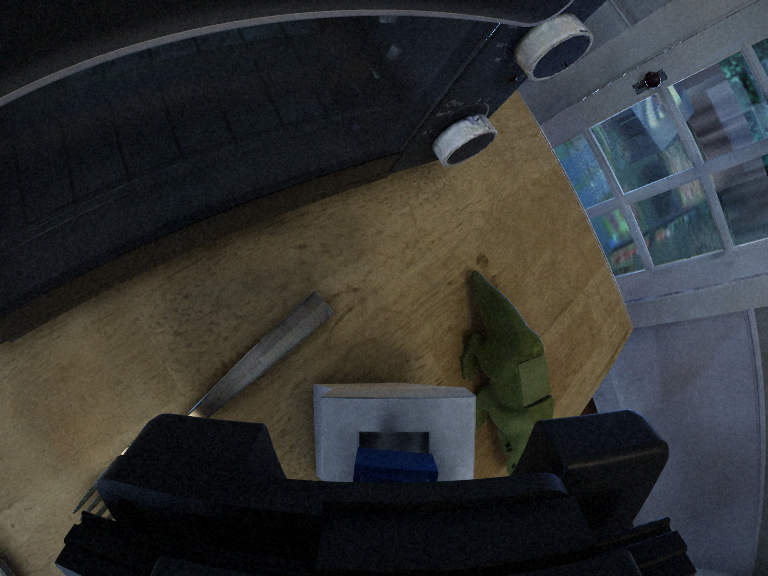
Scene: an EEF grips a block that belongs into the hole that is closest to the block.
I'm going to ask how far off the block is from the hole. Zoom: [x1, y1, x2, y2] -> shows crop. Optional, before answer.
[320, 420, 460, 560]
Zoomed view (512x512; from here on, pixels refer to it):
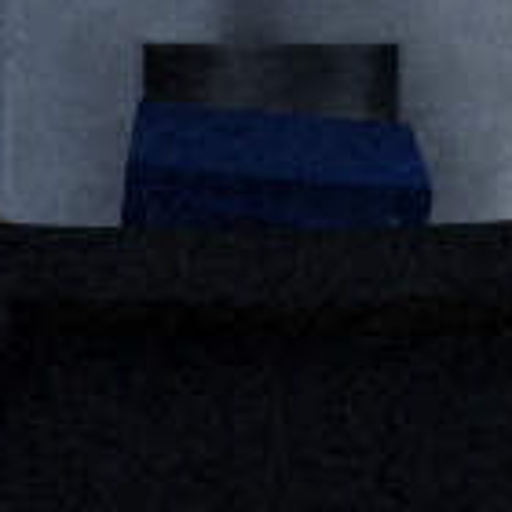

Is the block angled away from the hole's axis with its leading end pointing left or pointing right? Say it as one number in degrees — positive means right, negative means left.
-4

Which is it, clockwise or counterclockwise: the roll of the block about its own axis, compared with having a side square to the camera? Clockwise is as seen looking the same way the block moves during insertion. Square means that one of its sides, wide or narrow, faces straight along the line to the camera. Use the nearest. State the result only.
Clockwise

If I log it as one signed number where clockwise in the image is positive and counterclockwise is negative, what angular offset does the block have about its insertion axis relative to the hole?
7°

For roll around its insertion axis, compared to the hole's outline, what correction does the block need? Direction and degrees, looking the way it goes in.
Counterclockwise 7°

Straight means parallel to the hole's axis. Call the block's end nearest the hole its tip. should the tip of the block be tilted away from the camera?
yes

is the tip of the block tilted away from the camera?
no

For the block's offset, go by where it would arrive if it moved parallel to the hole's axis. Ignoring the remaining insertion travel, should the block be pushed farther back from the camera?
No.

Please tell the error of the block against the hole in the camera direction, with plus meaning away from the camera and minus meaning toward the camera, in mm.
+6 mm

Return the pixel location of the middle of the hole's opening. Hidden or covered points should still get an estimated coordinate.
[268, 169]

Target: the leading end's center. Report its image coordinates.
[260, 231]

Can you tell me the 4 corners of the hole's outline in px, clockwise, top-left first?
[132, 41], [403, 42], [399, 287], [137, 285]

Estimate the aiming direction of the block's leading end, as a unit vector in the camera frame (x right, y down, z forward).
[0.00, 0.05, 1.00]

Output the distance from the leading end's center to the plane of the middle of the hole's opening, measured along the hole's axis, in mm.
8

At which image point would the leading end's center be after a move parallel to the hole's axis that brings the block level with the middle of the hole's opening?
[262, 210]
